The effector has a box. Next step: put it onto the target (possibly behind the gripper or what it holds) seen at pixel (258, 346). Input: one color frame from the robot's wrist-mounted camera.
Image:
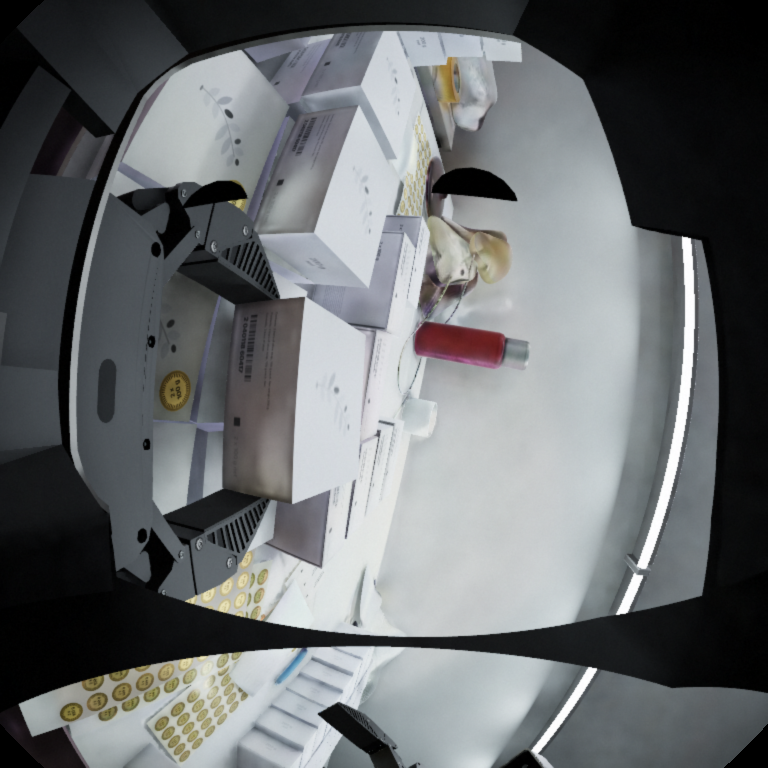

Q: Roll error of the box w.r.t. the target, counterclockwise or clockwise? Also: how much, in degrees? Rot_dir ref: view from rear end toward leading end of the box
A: Clockwise, 1 degree

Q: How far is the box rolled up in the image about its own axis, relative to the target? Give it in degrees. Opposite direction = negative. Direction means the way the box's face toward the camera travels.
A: +1

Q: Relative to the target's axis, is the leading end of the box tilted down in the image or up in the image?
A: Down

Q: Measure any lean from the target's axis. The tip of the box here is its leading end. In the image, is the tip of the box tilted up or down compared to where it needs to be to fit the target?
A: down

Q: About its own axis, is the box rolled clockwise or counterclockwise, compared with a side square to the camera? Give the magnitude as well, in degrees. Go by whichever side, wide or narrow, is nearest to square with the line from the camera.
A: Clockwise, 1 degree

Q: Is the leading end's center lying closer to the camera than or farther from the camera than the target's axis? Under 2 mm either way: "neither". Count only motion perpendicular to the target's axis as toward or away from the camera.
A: Farther

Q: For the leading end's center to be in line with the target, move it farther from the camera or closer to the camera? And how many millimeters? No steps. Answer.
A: Closer, 4.7 mm

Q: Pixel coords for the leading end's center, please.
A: (270, 400)

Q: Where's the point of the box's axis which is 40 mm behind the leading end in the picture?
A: (325, 403)

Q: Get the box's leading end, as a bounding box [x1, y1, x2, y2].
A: [222, 304, 309, 488]

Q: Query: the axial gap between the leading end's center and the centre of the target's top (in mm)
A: 15.7 mm

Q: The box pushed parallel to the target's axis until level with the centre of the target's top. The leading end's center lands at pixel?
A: (252, 395)
